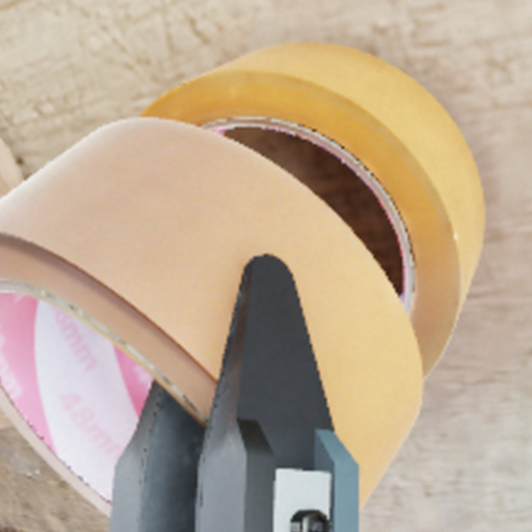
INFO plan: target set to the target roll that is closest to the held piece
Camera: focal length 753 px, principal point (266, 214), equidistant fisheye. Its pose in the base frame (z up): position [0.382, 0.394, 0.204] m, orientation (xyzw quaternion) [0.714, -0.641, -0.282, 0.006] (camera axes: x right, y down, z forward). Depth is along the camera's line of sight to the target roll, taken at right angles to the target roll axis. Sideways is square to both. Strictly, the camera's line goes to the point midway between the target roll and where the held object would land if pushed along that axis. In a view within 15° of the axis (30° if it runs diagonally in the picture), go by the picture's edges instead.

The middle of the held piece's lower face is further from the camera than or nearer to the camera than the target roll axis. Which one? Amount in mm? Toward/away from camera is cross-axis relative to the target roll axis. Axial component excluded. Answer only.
further, 0.7 mm

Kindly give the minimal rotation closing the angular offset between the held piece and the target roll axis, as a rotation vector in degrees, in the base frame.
[10, 14, 0]

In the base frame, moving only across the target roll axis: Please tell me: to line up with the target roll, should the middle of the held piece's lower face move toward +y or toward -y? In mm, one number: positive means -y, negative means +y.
0.1

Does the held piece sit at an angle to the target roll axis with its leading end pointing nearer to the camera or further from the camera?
nearer

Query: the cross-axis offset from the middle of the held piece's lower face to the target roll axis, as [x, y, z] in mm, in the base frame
[0.7, -0.1, 0.0]

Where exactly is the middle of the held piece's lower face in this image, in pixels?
(223, 311)

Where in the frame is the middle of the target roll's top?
(264, 265)

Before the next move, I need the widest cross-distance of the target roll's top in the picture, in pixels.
391 px

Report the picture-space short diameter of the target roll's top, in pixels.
321 px

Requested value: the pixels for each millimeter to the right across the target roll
3.8

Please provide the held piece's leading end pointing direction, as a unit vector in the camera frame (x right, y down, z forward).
[0.54, -0.54, 0.64]

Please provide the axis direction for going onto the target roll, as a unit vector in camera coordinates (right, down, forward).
[0.39, -0.37, 0.84]

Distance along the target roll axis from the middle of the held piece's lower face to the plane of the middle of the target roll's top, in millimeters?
24.2 mm

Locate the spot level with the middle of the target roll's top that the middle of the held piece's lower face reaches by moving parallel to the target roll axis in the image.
(263, 268)

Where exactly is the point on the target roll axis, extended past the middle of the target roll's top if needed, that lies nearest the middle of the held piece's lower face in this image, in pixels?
(223, 309)

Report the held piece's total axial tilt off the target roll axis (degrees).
17.4°
